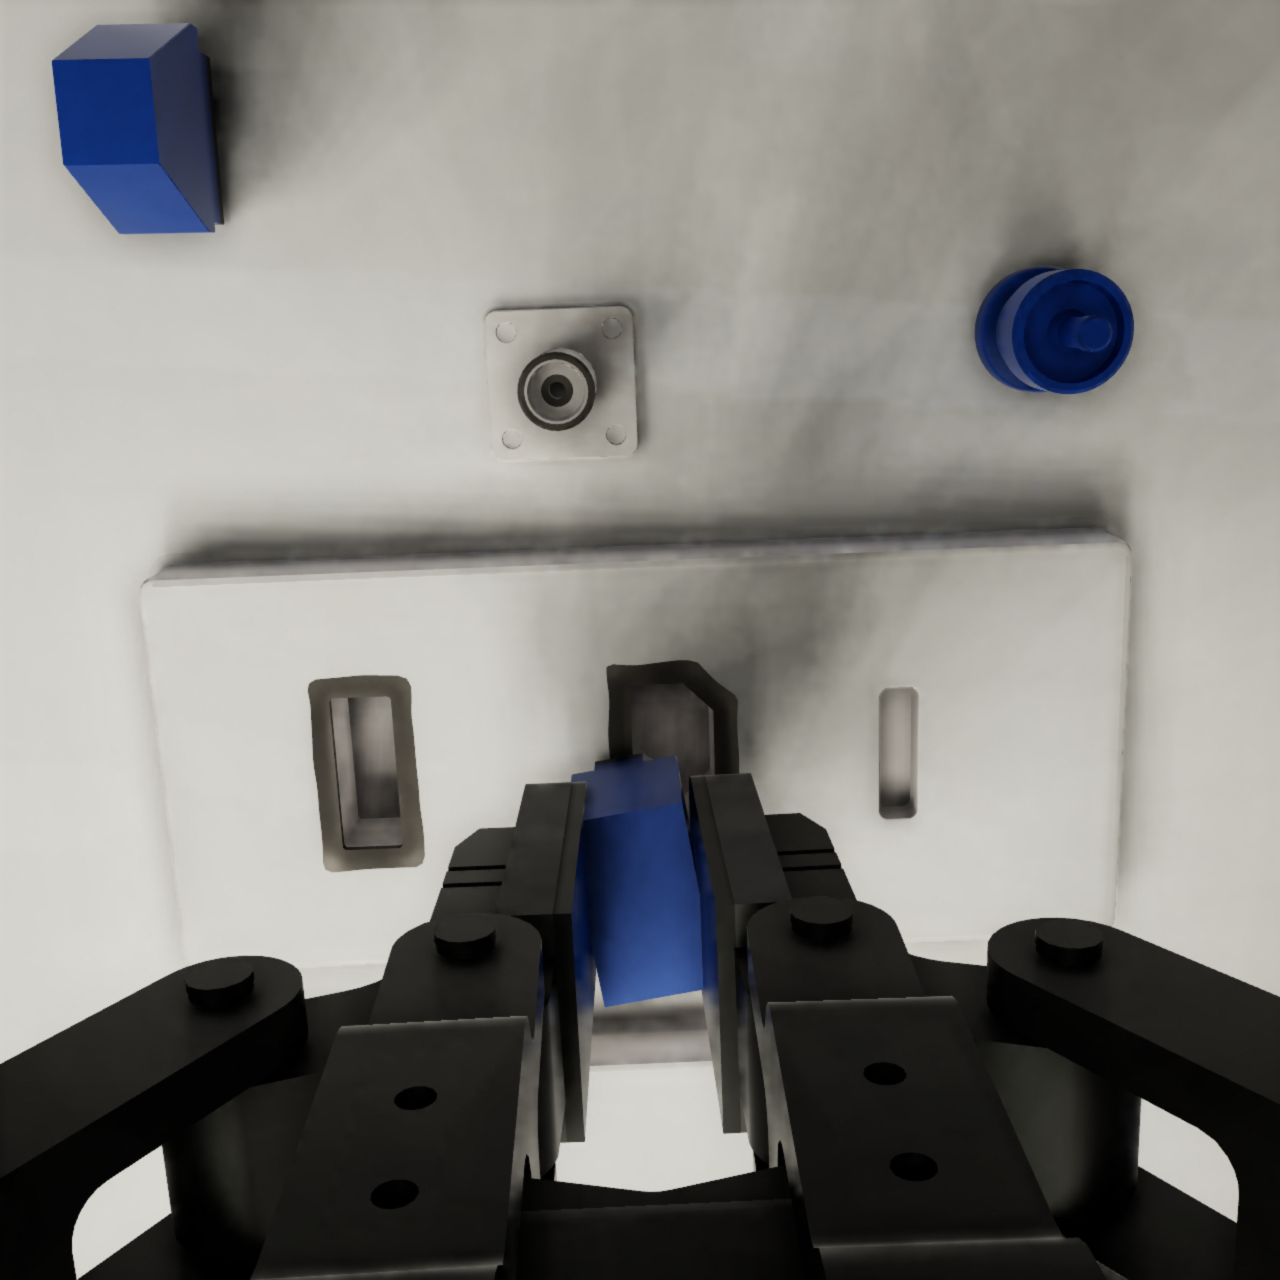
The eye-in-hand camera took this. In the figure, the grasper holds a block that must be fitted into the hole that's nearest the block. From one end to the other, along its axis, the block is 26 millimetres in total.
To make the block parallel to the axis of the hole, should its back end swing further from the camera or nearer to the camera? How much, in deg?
further, 1°

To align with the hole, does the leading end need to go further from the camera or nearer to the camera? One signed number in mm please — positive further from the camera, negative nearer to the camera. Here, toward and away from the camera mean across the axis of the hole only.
-7.1
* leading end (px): x=639, y=819
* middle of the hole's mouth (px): x=673, y=758
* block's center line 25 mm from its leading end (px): x=642, y=901
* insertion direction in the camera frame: [-0.02, -0.23, 0.97]
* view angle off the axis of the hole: 19°
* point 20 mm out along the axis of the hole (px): x=680, y=817
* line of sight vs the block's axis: 20°
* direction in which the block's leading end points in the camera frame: [-0.01, -0.22, 0.98]
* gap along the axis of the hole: 0.7 mm
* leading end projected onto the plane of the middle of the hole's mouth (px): x=639, y=817
